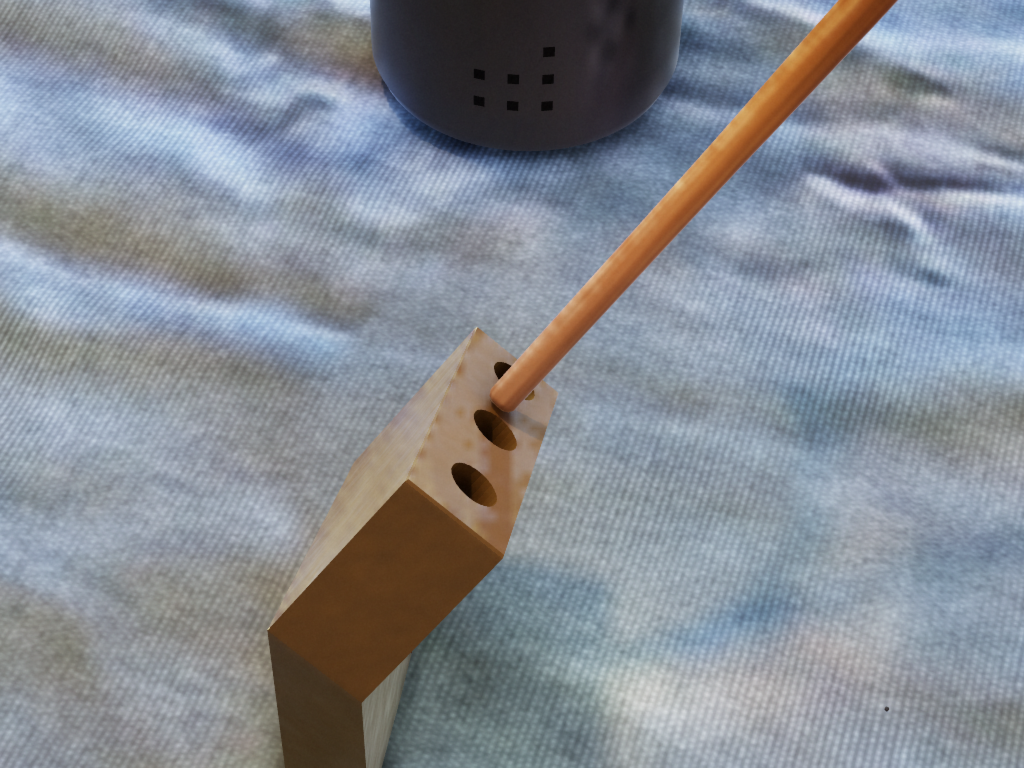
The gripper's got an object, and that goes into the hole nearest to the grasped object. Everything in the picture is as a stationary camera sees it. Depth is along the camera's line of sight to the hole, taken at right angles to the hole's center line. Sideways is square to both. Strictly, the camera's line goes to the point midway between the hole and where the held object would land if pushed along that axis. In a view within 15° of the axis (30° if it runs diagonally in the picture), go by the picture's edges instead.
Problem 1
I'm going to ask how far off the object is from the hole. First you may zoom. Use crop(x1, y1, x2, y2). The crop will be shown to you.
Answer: crop(400, 310, 610, 520)
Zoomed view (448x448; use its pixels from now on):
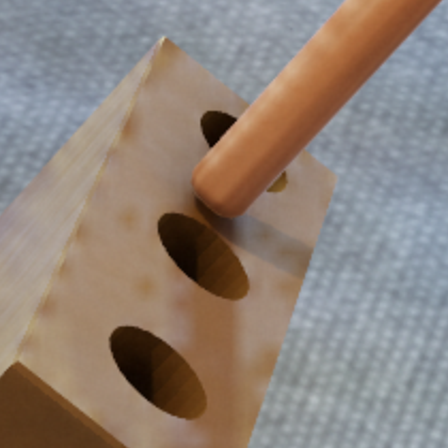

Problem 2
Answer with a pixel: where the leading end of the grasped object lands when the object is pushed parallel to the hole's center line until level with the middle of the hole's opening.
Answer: (202, 208)

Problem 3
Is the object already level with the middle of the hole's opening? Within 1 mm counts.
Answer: Yes

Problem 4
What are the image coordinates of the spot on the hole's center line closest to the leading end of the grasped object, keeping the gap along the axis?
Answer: (208, 250)

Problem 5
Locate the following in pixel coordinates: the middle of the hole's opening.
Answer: (203, 256)

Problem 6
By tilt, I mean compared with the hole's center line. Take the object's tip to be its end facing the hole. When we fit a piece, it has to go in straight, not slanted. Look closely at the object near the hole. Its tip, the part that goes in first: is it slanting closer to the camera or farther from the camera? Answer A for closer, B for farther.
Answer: A

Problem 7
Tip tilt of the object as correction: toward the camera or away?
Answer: As correction, the tip should be tilted 16° away from the camera.

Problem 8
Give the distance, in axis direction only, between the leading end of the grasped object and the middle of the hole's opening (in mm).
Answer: 0.7 mm

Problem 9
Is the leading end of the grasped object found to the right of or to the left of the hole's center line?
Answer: Left

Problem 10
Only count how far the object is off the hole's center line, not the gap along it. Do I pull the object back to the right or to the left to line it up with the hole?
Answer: right

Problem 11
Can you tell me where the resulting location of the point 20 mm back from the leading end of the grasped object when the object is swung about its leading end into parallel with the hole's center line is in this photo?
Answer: (357, 42)

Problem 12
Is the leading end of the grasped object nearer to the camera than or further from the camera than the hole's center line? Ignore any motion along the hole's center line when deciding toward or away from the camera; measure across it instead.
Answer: Further

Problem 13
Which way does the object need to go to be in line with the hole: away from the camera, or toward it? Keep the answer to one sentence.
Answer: It needs to go toward the camera.

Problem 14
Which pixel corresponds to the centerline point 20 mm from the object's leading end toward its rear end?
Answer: (367, 28)

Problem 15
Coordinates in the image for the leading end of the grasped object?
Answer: (208, 203)
